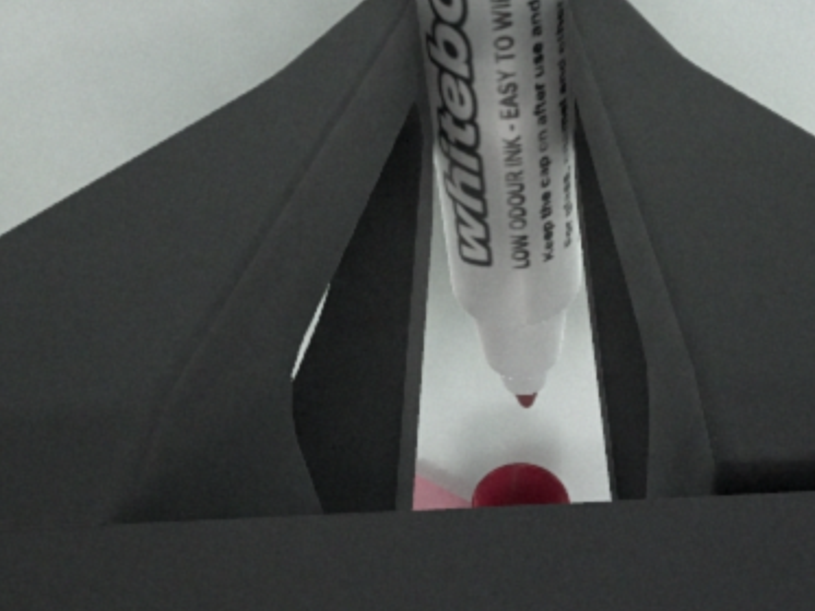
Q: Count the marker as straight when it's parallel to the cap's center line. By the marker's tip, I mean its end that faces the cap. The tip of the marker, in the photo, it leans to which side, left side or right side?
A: right
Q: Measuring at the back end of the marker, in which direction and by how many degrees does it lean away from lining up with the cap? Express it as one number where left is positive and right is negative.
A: +6°
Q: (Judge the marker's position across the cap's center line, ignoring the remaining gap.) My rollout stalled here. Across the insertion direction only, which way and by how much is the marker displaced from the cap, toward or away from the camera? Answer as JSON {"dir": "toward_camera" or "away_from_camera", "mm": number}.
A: {"dir": "toward_camera", "mm": 2.0}
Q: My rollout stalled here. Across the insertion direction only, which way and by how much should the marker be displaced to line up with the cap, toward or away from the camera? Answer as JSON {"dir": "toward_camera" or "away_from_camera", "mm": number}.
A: {"dir": "away_from_camera", "mm": 2.0}
